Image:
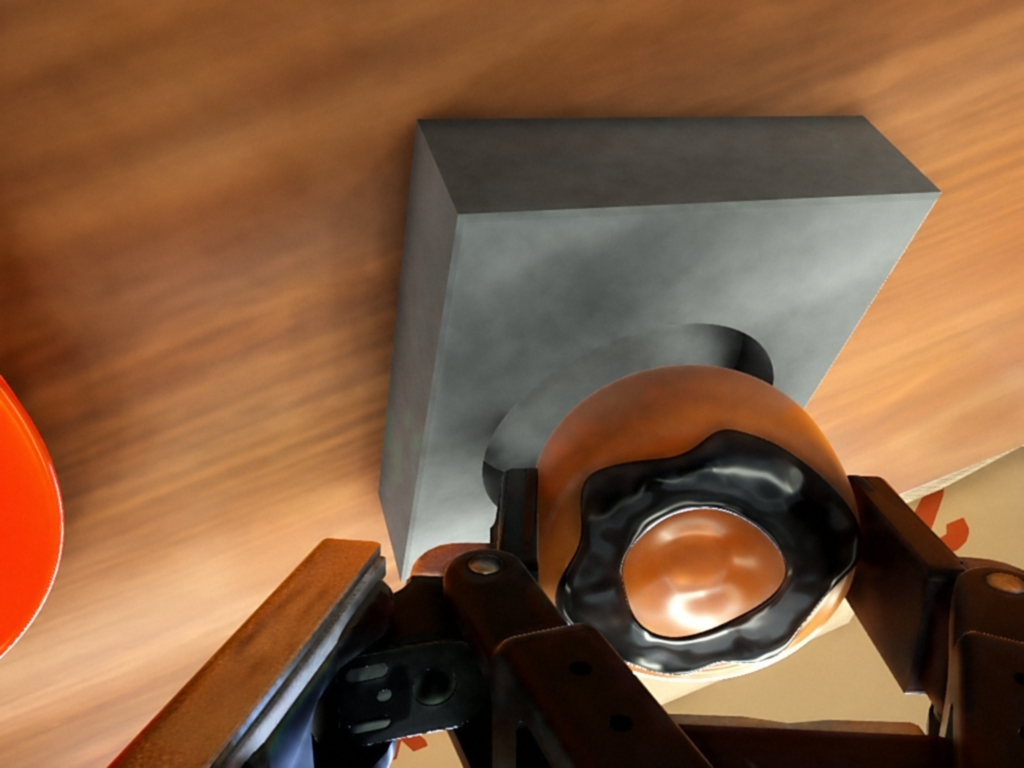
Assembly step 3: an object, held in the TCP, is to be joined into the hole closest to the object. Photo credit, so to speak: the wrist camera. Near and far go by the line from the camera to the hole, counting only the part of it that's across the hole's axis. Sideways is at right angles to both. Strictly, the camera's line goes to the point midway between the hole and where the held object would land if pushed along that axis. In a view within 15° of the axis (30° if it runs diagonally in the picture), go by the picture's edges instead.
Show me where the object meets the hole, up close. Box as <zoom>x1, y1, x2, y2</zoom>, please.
<zoom>410, 20, 970, 580</zoom>
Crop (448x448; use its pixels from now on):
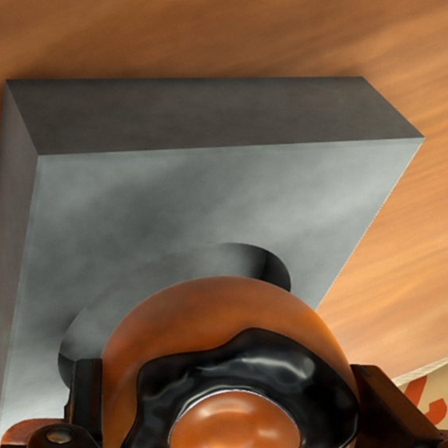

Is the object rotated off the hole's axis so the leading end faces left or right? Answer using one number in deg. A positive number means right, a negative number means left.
8

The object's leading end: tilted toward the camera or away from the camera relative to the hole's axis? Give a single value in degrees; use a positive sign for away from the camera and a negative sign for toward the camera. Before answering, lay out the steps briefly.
If it were straight, the object would be seen about 63° from end-on
It's seen about 34° from end-on
Its rear end leans 63 - 34 = 29° toward the camera, so its leading end points away from the camera
Answer: 29

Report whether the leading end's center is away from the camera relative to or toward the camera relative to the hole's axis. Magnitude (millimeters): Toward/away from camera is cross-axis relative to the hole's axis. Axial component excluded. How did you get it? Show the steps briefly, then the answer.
Leading end at (214, 377), hole at (176, 333)
Gap along the axis ≈ 15.3 mm
Pushed straight in, it lands at (190, 330)
Its miss has a component of 4.1 px away from the camera
Scale that way ≈ 1.99 px/mm
Offset = 4.1 / 1.99 = 2.1 mm
Answer: away, 2.1 mm
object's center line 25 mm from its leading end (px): (229, 441)
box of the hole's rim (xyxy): [58, 243, 290, 404]
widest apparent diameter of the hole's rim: 250 px
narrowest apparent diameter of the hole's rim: 133 px
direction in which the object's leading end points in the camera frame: [0.04, -0.44, 0.90]
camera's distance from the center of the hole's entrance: 18.2 cm
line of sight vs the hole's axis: 58°
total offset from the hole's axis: 4.1 mm
